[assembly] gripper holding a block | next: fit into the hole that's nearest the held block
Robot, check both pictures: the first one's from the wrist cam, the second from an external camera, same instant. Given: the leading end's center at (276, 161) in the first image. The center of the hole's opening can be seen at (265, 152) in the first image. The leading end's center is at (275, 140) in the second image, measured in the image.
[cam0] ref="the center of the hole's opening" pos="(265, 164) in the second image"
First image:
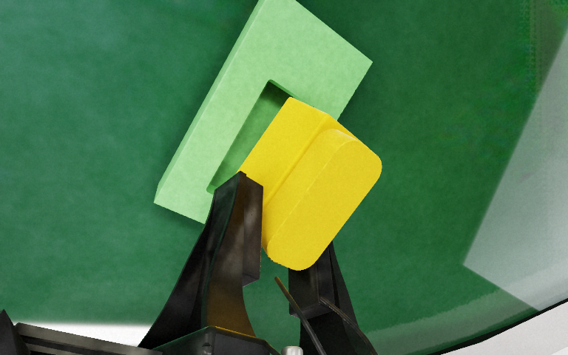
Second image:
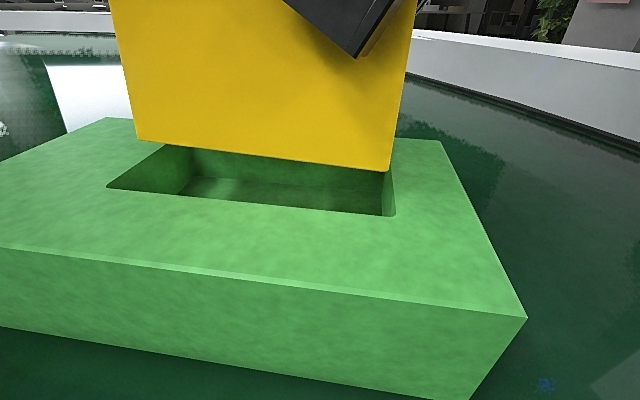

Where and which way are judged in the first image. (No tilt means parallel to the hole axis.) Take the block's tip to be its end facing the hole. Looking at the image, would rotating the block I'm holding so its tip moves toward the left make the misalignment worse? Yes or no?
Yes
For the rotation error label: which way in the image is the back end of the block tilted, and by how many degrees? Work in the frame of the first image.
Right, 7°
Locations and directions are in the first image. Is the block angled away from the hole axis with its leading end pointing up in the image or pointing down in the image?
up
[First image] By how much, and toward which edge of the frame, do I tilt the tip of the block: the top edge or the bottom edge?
6° toward the bottom edge
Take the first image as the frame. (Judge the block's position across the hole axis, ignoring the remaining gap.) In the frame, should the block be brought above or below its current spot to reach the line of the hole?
Above
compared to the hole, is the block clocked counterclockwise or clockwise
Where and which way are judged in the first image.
clockwise
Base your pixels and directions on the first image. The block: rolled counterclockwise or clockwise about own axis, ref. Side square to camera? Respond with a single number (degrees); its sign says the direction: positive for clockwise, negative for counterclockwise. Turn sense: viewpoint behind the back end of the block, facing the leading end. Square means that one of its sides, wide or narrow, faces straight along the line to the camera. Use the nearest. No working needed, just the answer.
-10
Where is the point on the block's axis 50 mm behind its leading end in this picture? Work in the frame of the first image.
(320, 204)
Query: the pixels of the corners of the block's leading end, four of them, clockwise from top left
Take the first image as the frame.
(289, 95), (329, 128), (264, 219), (219, 196)
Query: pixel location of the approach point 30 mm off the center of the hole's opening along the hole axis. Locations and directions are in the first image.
(279, 167)
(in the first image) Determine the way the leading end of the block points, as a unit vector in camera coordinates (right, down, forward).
[-0.39, -0.39, 0.83]
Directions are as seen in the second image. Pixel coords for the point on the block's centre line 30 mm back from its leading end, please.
(274, 15)
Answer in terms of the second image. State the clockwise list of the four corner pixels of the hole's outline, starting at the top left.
(102, 187), (184, 131), (388, 147), (396, 217)
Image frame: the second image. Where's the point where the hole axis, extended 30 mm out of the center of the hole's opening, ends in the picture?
(252, 39)
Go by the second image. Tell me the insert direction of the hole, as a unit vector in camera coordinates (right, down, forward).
[-0.02, 0.82, 0.57]
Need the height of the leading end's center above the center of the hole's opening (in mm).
4 mm
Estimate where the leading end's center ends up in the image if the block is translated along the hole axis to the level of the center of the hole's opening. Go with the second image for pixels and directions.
(276, 154)
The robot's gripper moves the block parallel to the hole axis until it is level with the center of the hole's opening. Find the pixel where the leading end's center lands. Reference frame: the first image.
(274, 159)
